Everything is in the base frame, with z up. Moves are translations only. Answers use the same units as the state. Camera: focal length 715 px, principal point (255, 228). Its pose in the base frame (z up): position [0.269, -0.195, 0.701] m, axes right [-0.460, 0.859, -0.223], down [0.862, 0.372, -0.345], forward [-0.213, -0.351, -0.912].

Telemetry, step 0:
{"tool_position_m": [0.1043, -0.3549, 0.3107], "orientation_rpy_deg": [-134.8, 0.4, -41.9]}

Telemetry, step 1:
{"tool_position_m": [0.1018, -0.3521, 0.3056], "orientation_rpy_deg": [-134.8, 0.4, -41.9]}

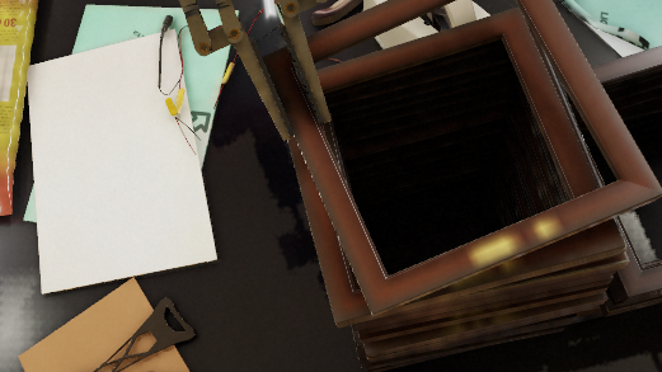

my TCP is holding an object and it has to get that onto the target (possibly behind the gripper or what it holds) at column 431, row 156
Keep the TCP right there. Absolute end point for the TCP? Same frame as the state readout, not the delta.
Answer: [0.1018, -0.3521, 0.3056]
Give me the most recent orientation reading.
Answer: [-134.8, 0.4, -41.9]
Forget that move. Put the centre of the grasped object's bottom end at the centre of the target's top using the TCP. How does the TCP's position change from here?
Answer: [0.0104, -0.0050, -0.0232]
